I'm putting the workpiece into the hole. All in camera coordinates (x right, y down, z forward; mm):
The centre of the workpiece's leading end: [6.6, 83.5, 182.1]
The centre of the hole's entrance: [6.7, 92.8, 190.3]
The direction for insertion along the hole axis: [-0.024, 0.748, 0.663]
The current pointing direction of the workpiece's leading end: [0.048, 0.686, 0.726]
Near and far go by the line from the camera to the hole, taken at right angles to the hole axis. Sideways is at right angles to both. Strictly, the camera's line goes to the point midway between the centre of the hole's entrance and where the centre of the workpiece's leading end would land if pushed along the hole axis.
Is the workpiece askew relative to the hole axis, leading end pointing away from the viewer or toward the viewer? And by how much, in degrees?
5.6° away
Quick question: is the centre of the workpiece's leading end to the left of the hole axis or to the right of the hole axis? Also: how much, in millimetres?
0.3 mm left
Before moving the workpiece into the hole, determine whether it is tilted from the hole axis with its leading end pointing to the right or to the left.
Right
